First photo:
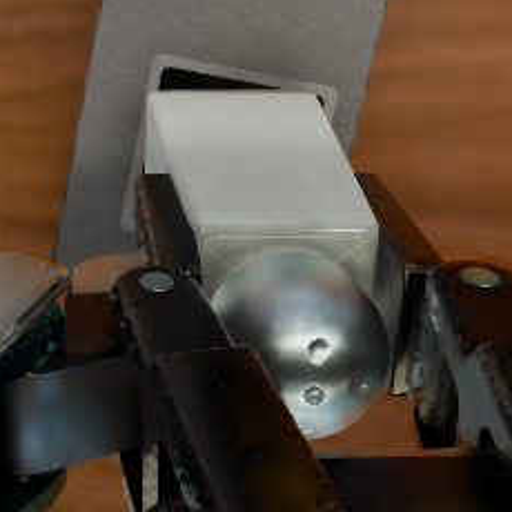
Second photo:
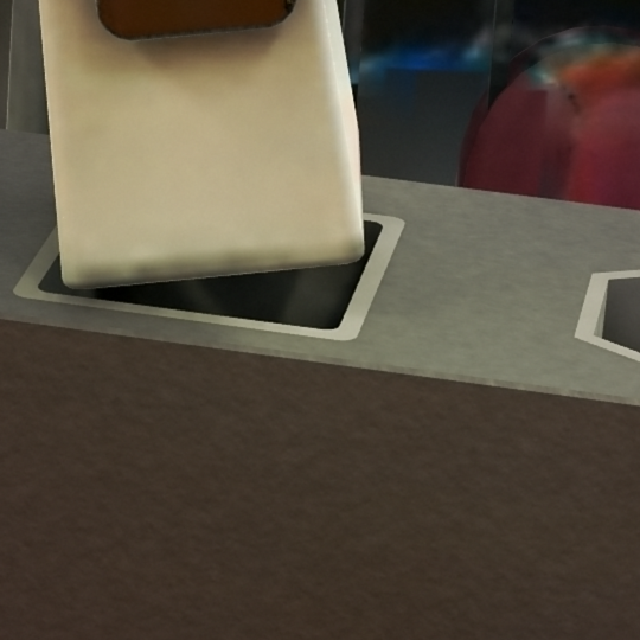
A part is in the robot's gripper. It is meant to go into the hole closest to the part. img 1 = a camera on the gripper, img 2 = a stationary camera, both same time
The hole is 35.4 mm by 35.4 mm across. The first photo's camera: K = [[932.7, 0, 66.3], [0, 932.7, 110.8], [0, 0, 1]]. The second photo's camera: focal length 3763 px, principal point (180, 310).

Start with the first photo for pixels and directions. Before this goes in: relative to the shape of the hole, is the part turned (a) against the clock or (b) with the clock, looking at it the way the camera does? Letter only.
a
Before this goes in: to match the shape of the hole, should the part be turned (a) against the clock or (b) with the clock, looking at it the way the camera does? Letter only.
b
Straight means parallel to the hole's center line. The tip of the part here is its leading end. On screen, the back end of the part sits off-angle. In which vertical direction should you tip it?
Up
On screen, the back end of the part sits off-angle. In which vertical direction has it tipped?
Down
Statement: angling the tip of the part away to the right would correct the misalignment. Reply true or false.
true
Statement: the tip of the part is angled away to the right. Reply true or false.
false
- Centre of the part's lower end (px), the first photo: (226, 166)
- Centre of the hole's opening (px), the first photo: (226, 160)
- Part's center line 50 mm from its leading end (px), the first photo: (271, 285)
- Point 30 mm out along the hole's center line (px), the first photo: (238, 194)
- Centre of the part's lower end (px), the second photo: (216, 213)
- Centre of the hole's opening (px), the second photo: (214, 255)
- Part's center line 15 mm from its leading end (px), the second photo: (201, 98)
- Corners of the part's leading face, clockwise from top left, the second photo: (77, 165), (359, 137), (365, 266), (63, 295)
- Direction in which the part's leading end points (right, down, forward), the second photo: [0.12, 0.88, 0.46]
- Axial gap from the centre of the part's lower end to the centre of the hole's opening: 5.2 mm
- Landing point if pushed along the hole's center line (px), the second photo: (213, 254)
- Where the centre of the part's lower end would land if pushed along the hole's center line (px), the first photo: (224, 160)
